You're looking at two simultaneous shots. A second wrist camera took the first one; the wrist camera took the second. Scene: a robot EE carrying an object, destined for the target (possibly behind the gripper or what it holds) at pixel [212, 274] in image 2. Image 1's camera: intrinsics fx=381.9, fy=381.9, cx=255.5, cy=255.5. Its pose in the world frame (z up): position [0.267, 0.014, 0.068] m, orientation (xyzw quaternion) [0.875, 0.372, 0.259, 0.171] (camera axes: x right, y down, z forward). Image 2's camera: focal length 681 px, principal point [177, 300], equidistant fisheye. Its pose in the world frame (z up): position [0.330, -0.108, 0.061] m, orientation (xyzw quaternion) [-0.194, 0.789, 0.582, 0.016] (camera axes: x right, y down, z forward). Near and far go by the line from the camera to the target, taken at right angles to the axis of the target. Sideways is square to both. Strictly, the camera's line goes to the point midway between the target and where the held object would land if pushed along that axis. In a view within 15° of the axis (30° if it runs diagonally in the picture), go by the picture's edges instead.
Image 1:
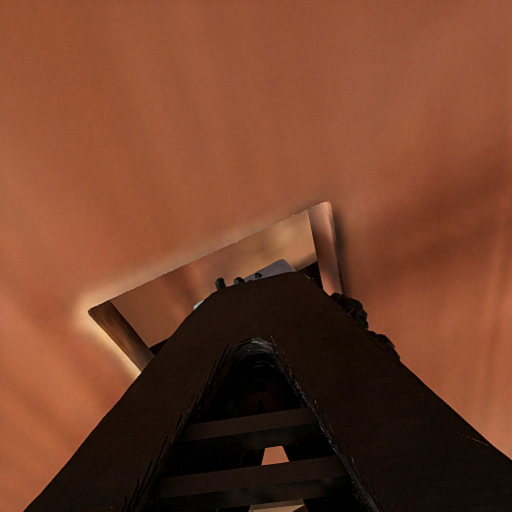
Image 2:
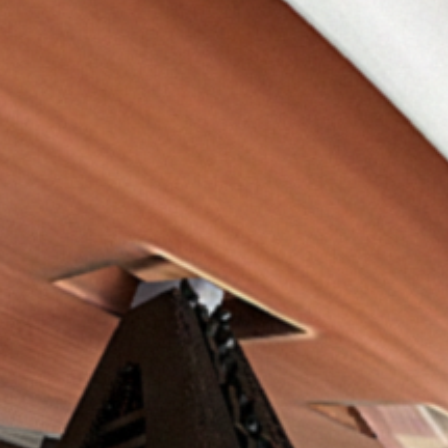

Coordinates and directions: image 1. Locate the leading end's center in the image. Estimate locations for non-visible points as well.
[247, 289]
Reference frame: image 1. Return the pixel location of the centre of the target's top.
[219, 265]
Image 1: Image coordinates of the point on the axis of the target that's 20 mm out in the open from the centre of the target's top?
[259, 348]
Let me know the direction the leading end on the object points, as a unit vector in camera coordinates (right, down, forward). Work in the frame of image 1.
[-0.41, -0.46, 0.79]
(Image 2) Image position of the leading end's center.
[182, 285]
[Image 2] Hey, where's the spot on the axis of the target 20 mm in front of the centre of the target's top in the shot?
[185, 379]
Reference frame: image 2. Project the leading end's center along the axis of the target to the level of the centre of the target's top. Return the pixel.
[187, 266]
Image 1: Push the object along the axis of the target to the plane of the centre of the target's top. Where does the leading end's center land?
[240, 277]
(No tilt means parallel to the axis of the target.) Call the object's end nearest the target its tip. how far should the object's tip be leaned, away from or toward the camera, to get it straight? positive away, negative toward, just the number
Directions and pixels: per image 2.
+3.9°
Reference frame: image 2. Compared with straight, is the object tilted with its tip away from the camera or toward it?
It's tilted with its tip toward the camera.
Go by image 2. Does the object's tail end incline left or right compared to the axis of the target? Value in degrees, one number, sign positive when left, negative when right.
+3.6
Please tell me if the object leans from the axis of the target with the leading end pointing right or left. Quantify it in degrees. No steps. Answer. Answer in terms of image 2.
3.6° right
